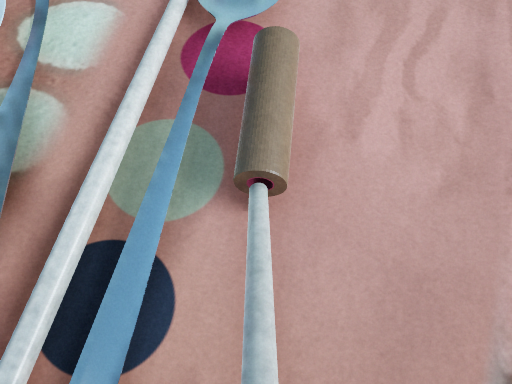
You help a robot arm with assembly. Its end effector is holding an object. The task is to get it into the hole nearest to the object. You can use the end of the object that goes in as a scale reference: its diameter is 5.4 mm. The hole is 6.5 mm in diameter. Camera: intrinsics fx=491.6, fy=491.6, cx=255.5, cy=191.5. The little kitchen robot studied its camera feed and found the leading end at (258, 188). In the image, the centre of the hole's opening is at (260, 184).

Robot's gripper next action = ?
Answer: Tilt the object's tail end 4 degrees left and 29 degrees to the far side, pivoting on its leading end. Shift the object 2.0 mm to the far side. Then slide it straight in.
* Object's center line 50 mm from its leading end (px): (259, 352)
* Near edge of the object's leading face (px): (258, 180)
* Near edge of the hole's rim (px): (261, 178)
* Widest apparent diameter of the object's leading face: 18 px
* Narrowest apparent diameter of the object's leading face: 15 px
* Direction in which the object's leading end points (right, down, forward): [0.00, -0.55, 0.83]
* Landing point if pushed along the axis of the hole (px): (259, 180)
